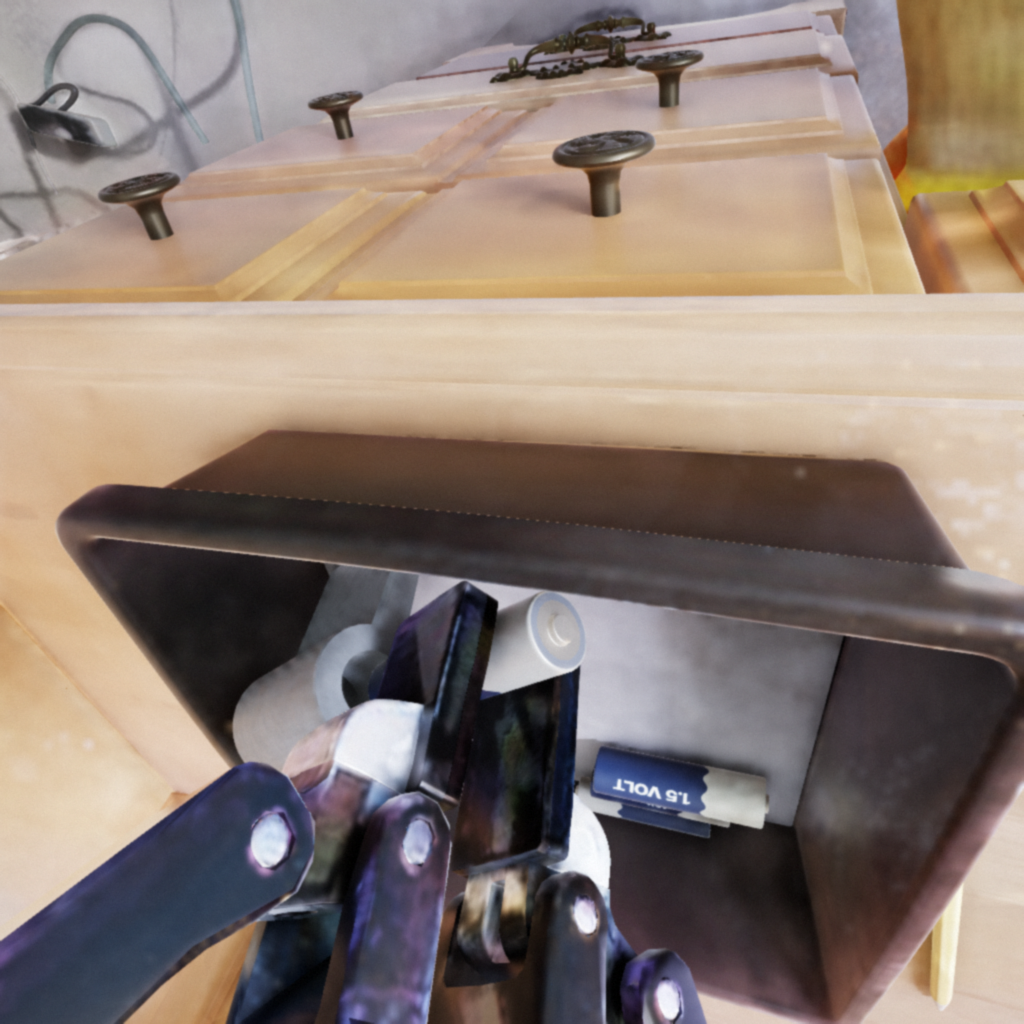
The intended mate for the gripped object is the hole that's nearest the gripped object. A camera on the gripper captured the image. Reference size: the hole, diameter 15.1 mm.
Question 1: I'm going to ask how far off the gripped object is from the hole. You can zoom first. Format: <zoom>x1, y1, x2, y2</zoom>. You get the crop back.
<zoom>320, 560, 590, 830</zoom>
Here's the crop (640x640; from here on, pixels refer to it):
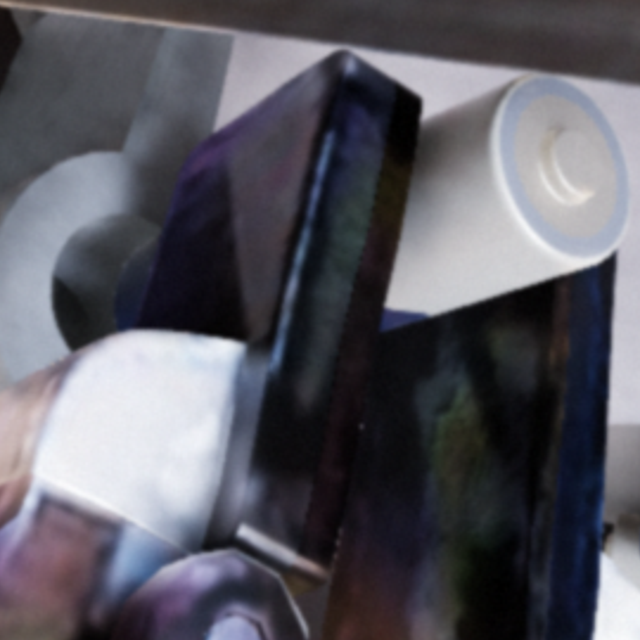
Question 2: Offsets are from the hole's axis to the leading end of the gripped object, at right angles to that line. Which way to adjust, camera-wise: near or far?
Near.
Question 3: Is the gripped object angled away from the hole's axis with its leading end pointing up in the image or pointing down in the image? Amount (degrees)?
Up, 1.4°
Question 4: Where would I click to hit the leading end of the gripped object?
(178, 312)
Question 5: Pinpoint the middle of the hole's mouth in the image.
(127, 296)
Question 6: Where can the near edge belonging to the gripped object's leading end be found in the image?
(116, 340)
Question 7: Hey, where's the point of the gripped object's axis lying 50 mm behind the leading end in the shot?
(574, 162)
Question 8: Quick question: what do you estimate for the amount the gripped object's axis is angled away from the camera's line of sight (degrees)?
35.3°
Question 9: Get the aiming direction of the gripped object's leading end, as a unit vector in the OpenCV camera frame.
[-0.67, 0.38, 0.64]
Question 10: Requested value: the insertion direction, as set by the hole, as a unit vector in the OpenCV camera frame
[-0.66, 0.40, 0.64]
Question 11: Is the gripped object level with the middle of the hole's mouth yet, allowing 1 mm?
Yes
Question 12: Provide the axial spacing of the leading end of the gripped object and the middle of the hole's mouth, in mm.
0.9 mm
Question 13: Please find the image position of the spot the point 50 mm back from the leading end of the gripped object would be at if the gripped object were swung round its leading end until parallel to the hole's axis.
(567, 146)
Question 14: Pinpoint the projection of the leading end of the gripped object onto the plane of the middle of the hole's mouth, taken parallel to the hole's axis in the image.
(173, 314)
